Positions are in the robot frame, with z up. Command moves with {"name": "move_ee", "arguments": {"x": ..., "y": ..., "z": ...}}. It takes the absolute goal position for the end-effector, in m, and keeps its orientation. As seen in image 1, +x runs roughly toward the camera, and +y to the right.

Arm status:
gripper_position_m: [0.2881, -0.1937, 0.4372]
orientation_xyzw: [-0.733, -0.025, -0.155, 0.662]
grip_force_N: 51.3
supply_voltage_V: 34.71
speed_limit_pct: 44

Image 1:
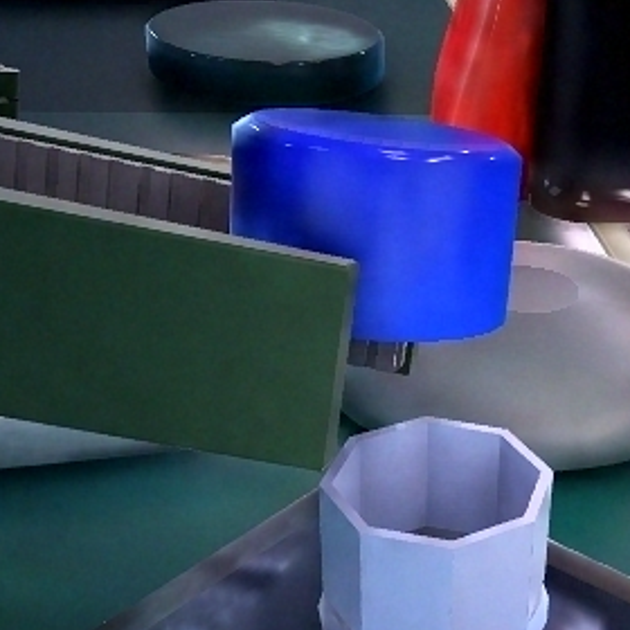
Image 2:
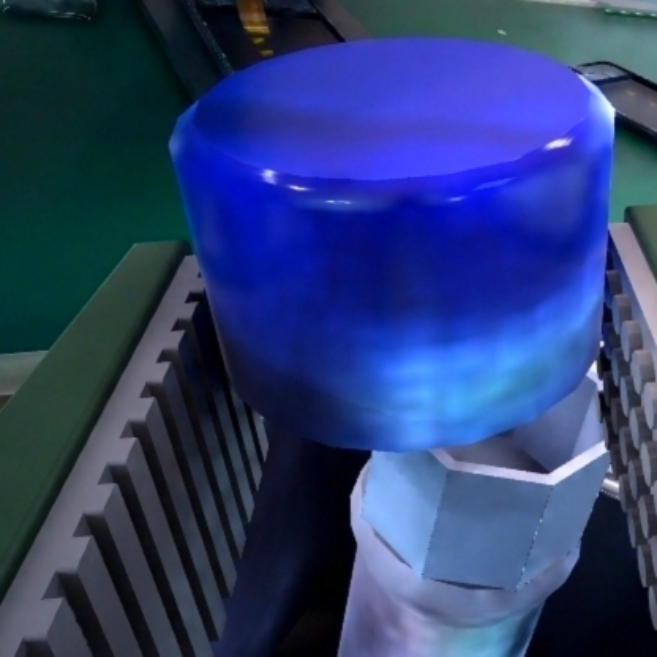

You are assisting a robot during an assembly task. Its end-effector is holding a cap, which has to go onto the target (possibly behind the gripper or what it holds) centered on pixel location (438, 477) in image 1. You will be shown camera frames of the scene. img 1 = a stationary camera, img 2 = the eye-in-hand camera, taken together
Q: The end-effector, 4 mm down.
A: {"name": "move_ee", "arguments": {"x": 0.2881, "y": -0.1937, "z": 0.4332}}
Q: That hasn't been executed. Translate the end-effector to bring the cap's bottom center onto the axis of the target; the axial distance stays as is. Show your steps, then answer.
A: Now at [0.2881, -0.1937, 0.4372]
Move by [0.0144, 0.0090, 0.0000]
x: 0.2881 + 0.0144 = 0.3025
y: -0.1937 + 0.0090 = -0.1847
z: 0.4372 + 0.0000 = 0.4372
Answer: {"name": "move_ee", "arguments": {"x": 0.3025, "y": -0.1847, "z": 0.4372}}
